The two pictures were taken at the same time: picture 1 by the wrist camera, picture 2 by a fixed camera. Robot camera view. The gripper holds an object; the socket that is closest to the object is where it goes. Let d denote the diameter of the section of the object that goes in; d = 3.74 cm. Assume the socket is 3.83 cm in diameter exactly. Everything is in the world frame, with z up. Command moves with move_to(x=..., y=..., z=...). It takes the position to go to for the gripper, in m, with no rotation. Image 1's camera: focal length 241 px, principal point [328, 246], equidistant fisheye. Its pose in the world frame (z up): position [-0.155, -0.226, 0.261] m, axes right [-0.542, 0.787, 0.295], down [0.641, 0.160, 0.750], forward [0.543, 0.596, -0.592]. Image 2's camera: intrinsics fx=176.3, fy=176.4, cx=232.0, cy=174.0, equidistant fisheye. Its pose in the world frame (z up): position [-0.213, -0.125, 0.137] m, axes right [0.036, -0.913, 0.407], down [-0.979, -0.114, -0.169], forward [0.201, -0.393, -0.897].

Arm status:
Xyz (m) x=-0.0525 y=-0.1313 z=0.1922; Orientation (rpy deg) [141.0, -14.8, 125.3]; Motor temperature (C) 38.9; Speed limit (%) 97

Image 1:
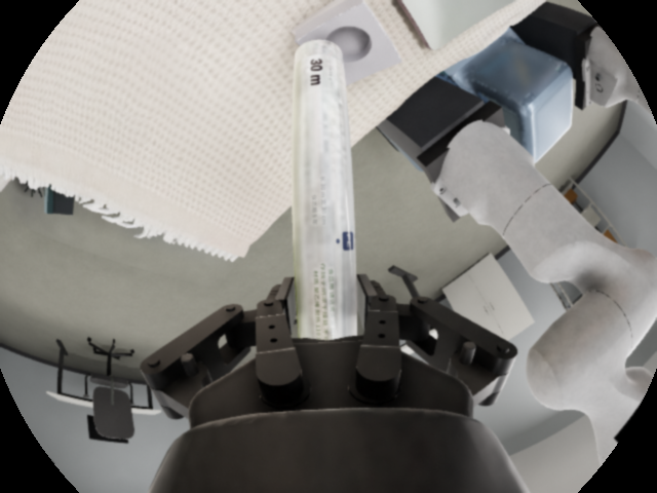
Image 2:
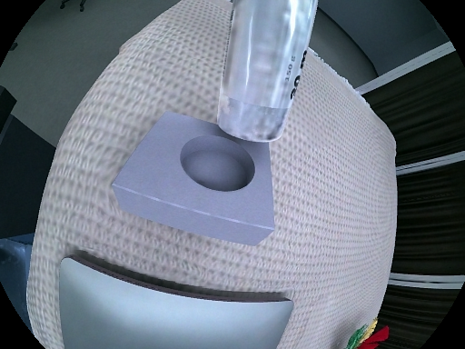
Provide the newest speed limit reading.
97%
